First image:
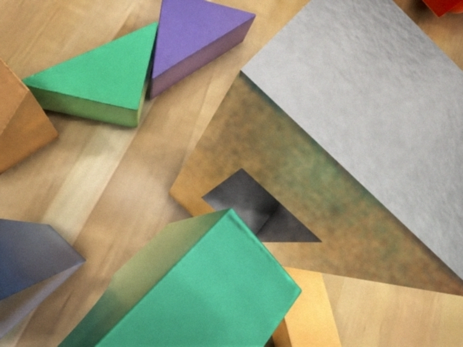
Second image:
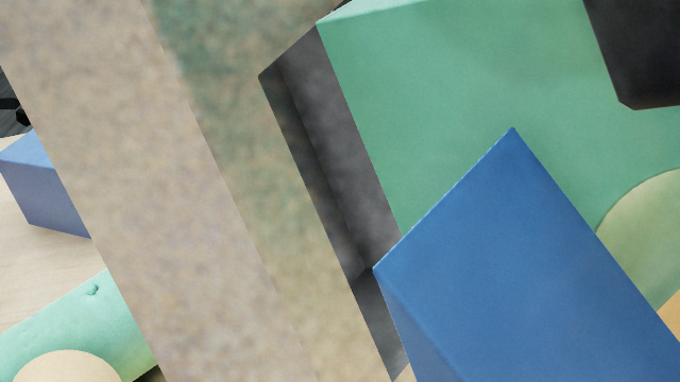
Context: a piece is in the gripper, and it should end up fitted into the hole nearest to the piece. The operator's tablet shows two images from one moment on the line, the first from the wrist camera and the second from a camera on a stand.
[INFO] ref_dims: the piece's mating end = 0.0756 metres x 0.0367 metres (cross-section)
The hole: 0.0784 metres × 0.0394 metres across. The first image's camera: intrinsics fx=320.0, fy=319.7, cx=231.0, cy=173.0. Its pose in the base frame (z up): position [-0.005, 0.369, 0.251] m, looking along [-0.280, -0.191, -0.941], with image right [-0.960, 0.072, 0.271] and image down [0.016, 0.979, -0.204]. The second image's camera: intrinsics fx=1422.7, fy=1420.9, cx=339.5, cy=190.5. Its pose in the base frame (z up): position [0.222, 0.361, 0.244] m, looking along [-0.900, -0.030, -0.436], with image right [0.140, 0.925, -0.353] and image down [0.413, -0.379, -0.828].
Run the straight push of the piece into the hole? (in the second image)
No. Swing the piece's rear end 3 deg down in the image and 9 deg away from the camera, pivoting on its leading end. Turn it 7 deg counterclockwise, as seen from its rear end. Move the piece 6.1 mm down in the image and 5.8 mm away from the camera. Then push it straight in.
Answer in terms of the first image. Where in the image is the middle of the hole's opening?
[247, 214]
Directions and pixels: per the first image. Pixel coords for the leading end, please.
[221, 248]
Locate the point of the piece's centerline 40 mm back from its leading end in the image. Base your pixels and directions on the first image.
[148, 327]
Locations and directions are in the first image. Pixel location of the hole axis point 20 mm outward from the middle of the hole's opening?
[220, 248]
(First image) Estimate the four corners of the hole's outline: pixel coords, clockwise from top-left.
[200, 197], [241, 167], [323, 242], [250, 242]
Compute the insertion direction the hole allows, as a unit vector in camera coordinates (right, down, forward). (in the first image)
[0.62, -0.71, 0.33]
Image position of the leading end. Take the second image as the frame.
[441, 157]
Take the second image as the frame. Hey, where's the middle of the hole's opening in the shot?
[378, 185]
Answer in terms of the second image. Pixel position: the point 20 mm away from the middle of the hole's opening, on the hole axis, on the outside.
[453, 187]
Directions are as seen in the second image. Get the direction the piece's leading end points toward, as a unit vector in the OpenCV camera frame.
[-0.65, 0.04, 0.76]
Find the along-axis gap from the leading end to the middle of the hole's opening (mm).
21.1 mm
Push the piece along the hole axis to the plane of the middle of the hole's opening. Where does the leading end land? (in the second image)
[361, 156]
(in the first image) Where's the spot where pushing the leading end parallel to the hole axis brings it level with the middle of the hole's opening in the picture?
[251, 210]
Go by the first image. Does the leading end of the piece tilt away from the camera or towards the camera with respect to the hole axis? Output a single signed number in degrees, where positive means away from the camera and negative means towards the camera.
9
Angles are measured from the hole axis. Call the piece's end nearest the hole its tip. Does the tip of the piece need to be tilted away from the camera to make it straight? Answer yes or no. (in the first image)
no
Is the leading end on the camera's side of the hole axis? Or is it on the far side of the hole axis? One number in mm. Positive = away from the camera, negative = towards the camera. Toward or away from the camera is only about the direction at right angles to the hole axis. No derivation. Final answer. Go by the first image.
-8.5
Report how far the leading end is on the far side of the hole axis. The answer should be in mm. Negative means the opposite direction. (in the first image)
-8.5
